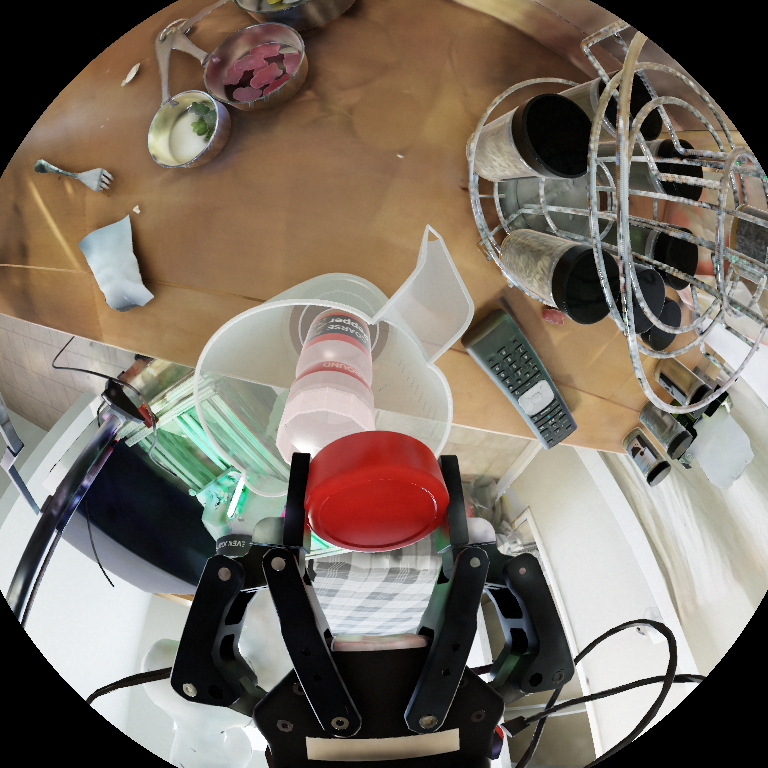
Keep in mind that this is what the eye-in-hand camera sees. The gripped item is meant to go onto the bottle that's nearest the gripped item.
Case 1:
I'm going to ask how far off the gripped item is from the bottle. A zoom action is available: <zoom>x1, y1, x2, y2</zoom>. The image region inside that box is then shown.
<zoom>260, 300, 550, 590</zoom>
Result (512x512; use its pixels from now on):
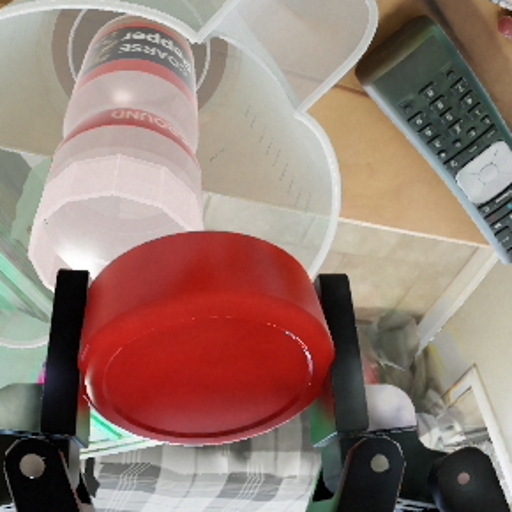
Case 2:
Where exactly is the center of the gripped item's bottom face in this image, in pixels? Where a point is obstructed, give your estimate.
(200, 320)
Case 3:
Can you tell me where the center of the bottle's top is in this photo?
(115, 261)
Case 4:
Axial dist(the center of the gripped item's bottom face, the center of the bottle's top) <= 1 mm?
No
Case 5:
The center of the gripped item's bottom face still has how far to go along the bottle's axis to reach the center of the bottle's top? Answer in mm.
23 mm
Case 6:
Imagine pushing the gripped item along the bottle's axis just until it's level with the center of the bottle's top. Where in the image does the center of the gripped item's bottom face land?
(197, 252)
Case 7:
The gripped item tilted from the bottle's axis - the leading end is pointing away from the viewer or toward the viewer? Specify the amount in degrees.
Away, 5 degrees
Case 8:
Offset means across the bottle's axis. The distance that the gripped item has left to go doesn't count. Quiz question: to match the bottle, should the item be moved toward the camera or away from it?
Away from it
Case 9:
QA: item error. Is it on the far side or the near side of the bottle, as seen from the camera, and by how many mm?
Near side, 5 mm
